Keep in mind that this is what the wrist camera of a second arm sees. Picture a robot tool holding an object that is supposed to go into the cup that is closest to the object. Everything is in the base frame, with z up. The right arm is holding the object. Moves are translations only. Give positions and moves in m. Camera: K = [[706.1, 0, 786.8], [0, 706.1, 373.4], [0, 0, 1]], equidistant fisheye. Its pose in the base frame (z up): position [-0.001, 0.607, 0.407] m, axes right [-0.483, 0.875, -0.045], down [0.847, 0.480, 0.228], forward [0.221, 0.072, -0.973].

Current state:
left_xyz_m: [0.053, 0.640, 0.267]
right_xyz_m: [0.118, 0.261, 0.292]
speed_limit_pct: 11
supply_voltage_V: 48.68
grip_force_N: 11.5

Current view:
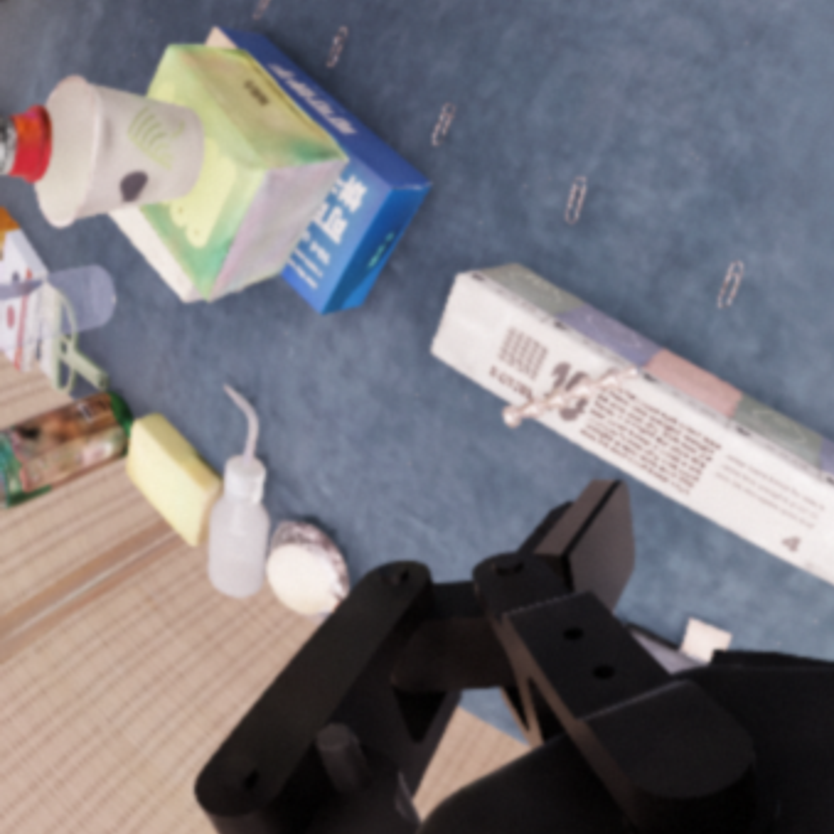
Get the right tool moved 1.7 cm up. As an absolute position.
[0.118, 0.261, 0.309]
